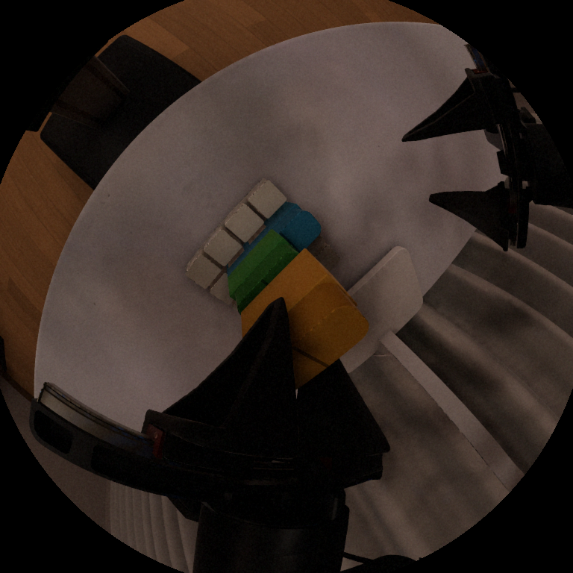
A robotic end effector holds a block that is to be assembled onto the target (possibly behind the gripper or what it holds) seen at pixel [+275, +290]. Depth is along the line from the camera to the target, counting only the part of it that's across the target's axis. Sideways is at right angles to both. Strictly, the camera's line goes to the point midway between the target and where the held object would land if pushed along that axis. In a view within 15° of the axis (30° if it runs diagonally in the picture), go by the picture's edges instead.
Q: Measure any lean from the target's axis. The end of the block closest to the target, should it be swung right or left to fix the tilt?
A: It should be swung left.
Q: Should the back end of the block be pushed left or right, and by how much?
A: Right, 6°
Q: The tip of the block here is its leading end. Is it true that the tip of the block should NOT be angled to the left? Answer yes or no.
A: no
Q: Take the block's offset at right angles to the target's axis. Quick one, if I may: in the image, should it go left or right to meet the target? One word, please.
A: left
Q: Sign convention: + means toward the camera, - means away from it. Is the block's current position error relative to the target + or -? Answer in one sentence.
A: The error is -.
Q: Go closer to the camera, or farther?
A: Closer.
